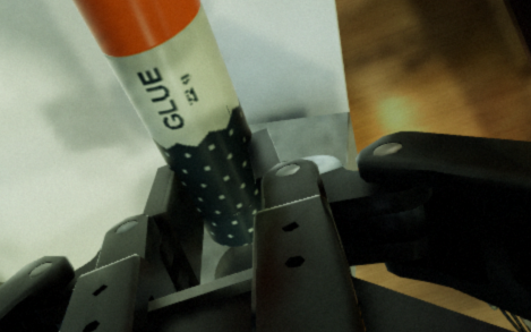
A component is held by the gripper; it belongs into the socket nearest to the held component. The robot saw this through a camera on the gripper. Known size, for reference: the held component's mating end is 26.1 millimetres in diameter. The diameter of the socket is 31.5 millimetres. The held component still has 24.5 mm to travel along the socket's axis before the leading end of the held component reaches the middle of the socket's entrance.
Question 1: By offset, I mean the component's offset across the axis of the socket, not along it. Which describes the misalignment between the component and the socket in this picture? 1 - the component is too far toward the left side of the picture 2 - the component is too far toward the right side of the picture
2
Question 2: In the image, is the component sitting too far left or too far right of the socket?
Right
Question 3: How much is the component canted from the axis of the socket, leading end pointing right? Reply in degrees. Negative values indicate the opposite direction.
+1
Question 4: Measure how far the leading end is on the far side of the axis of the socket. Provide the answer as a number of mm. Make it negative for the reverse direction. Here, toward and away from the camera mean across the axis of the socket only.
+4.6
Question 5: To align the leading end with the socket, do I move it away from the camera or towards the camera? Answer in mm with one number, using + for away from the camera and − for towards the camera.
-4.6
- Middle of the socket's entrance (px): [255, 270]
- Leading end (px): [241, 215]
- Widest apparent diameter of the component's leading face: 77 px
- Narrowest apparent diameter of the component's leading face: 56 px
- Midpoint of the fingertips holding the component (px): [221, 175]
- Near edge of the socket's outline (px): [272, 305]
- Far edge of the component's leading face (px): [229, 192]
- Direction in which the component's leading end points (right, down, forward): [0.36, 0.65, 0.66]
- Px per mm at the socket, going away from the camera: 2.3
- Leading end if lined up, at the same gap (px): [234, 230]
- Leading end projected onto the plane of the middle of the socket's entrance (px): [261, 256]
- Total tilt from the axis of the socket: 1 deg
